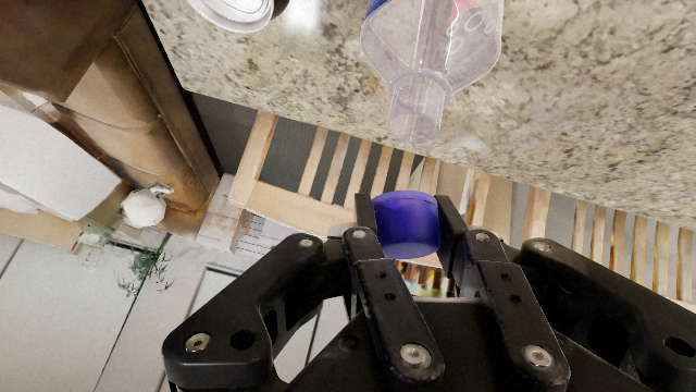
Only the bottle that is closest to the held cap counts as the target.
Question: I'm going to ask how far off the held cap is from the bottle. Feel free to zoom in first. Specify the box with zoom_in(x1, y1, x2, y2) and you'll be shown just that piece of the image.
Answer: zoom_in(270, 70, 500, 300)
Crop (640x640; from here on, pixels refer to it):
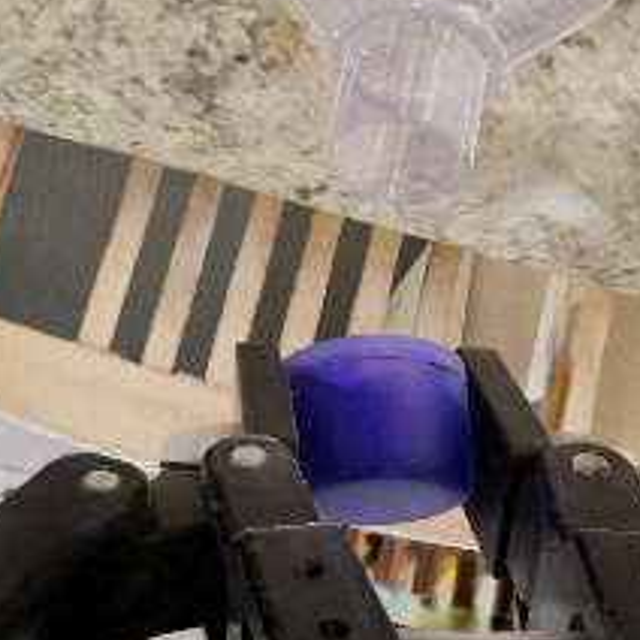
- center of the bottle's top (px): (396, 163)
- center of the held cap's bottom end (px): (366, 374)
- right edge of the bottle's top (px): (471, 174)
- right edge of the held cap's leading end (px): (462, 372)
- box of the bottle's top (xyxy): [323, 115, 471, 205]
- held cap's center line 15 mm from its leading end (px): (372, 461)
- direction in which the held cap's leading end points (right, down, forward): [0.00, -0.90, 0.43]
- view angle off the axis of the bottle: 54°
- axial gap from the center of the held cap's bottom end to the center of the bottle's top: 0.036 m
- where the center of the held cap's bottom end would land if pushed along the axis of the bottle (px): (400, 194)
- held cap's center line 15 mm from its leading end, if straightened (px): (351, 459)

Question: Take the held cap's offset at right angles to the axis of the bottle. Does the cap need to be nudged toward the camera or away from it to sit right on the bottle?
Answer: Toward it

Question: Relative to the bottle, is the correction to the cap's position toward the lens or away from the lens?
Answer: Toward the lens

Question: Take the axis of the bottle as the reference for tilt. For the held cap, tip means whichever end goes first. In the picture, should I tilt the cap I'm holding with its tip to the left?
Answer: No

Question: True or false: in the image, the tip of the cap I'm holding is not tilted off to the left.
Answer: False
